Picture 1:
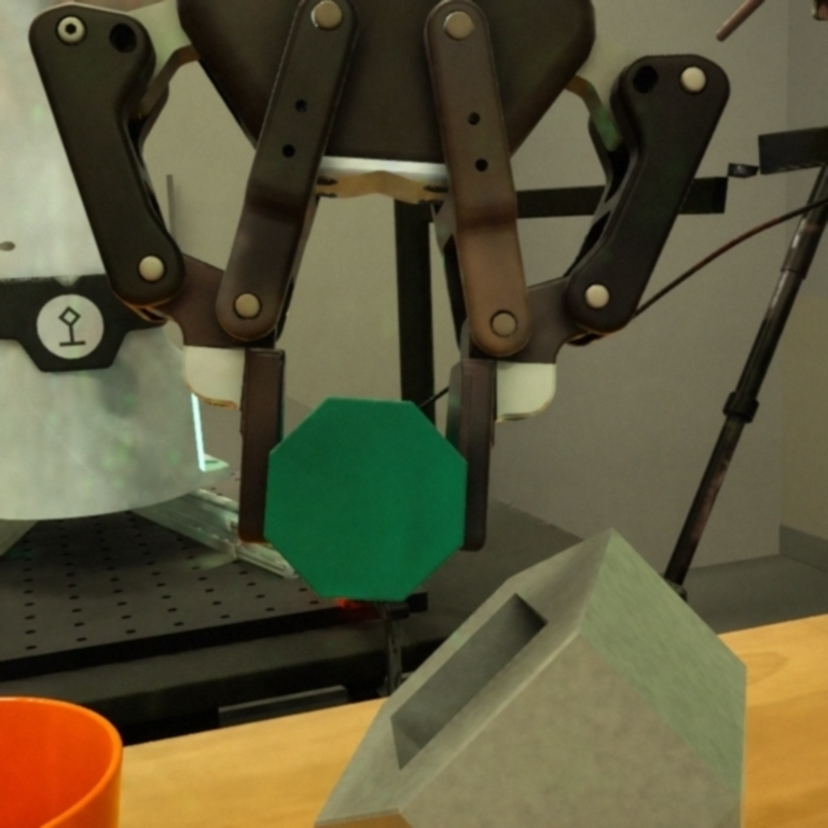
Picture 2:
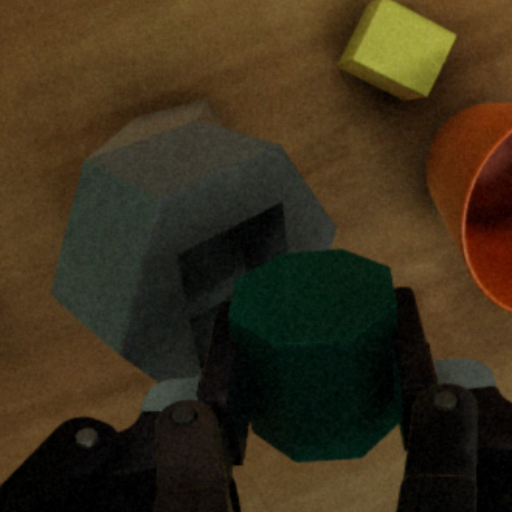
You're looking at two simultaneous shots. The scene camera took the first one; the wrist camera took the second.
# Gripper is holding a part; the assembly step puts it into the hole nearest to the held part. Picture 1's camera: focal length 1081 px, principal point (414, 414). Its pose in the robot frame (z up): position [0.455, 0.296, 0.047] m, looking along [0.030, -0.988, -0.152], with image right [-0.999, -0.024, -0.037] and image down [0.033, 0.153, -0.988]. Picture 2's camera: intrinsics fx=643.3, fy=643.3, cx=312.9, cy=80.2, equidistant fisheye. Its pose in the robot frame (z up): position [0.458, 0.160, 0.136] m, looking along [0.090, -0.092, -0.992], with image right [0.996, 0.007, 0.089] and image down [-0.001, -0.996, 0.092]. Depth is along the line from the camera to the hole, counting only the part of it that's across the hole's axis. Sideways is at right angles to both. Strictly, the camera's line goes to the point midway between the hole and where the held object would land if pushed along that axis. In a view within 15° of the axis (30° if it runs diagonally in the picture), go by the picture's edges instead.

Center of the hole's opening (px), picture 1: (463, 673)
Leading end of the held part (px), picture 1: (423, 561)
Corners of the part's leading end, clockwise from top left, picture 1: (384, 580), (446, 523), (469, 539), (396, 607)
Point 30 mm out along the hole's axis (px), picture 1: (361, 569)
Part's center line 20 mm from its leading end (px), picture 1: (357, 489)
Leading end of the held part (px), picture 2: (268, 325)
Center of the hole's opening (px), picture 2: (241, 285)
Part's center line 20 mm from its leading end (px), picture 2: (324, 356)
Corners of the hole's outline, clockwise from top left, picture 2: (176, 255), (282, 201), (294, 309), (200, 369)
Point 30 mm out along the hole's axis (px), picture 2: (317, 324)
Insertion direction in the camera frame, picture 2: [-0.73, -0.13, 0.67]
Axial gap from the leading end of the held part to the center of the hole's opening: 22.4 mm
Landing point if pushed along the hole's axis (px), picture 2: (213, 295)
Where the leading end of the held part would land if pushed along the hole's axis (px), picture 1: (499, 640)
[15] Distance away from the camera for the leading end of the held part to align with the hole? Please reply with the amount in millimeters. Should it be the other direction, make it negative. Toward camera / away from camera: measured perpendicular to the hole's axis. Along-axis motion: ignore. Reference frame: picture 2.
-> 8.3
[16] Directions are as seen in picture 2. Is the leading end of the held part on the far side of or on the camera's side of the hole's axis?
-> Camera's side
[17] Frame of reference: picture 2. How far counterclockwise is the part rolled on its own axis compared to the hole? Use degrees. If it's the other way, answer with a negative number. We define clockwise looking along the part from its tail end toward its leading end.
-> 0.7
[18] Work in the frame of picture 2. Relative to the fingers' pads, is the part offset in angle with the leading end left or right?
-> Left
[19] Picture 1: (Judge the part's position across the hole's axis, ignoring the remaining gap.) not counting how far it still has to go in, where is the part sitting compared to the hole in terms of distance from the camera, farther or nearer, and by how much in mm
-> nearer, 2.6 mm
